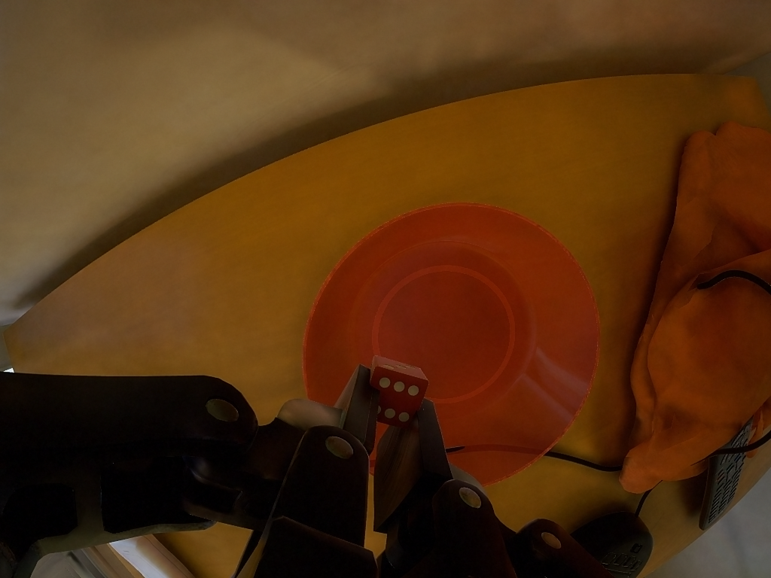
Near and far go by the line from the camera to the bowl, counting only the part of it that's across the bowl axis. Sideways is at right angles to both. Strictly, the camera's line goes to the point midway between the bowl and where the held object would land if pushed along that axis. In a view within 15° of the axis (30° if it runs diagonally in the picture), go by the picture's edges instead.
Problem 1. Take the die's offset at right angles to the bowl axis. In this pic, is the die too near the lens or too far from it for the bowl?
Too near
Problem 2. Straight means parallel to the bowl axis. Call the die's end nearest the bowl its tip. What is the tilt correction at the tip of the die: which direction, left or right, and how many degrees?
Right, 4.8°
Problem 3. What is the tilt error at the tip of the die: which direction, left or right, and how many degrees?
Left, 4.8°
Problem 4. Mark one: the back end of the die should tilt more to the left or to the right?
left
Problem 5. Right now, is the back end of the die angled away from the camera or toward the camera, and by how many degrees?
Toward the camera, 2.8 degrees
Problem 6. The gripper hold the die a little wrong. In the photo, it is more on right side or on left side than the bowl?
Left side
